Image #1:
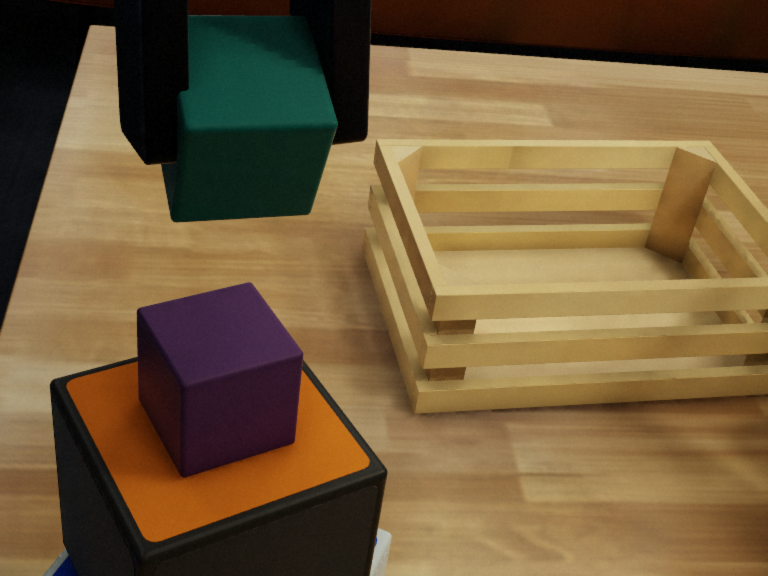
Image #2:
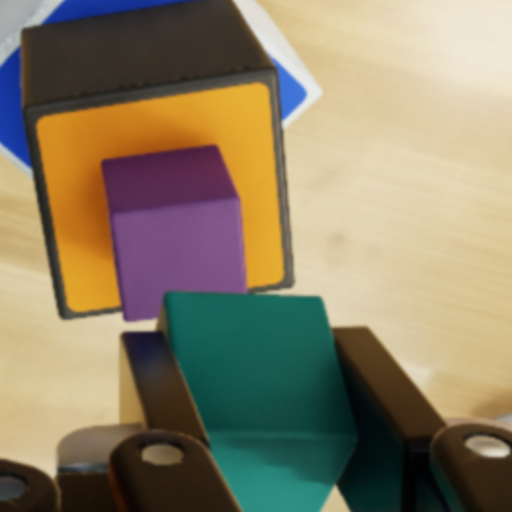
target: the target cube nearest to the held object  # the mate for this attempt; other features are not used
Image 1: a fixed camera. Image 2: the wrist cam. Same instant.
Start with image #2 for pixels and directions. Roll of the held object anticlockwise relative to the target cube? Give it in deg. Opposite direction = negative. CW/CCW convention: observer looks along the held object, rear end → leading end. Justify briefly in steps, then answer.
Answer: Across its leading end, its midline runs from [151, 335] to [304, 340]
Matched to the target cube, that would run from [151, 345] to [306, 331]
So it's rolled about 12° clockwise
Answer: -12
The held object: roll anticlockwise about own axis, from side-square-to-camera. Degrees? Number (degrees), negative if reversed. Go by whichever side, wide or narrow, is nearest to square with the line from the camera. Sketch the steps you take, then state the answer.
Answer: Across its leading end, its midline runs from [151, 335] to [304, 340]
Square to the camera, that would run from [151, 348] to [306, 327]
So it's rolled about 17° clockwise
Answer: -17
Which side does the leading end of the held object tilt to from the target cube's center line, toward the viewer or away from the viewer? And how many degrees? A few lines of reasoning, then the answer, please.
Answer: If it were straight, the held object would be seen about 36° from end-on
It's seen about 56° from end-on
Its rear end leans 56 - 36 = 20° away from the viewer, so its leading end points toward the viewer
Answer: Toward, 20°
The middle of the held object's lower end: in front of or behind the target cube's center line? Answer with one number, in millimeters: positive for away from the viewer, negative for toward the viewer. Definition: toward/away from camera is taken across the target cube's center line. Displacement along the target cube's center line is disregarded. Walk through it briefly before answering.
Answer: Image #2: leading end at [228, 338], target cube at [180, 262]
Image #1: leading end at [230, 165], target cube at [219, 329]
Let g be the gap along the axis, d the offset away from image #2's camera, and s the offset to the right in image #2
s ≈ 4.2 mm
In image #2 it looks 13.6 mm out along the axis: 0.53 g + 0.85 d - 0.02 s = 13.6
In image #1 it looks 29.9 mm out along the axis: 0.77 g - 0.53 d + 0.35 s = 29.9
Solving: g = 33.6 mm, d = -4.8 mm
Answer: -4.8
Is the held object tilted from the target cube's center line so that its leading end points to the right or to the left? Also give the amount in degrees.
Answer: Right, 6°
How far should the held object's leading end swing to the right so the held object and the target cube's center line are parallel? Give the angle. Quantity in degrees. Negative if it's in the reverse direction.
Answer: -6
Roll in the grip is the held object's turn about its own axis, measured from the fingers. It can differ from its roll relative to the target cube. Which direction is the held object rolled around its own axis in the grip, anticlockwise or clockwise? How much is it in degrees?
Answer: Clockwise, 5°
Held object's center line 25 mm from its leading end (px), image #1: [249, 68]
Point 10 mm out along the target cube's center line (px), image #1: [220, 288]
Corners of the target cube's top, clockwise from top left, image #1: [134, 306], [251, 278], [306, 352], [182, 386]
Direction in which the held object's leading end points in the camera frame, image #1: [-0.24, 0.54, 0.81]
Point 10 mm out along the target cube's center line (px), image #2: [188, 290]
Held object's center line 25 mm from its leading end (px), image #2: [253, 481]
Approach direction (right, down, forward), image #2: [0.00, -0.39, 0.92]
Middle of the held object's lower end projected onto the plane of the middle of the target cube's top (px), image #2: [196, 236]
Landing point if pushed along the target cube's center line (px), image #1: [224, 309]
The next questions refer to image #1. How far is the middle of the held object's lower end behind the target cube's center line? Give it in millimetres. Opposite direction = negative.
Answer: 6.4
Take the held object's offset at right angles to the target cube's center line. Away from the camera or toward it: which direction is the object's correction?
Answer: Toward the camera.
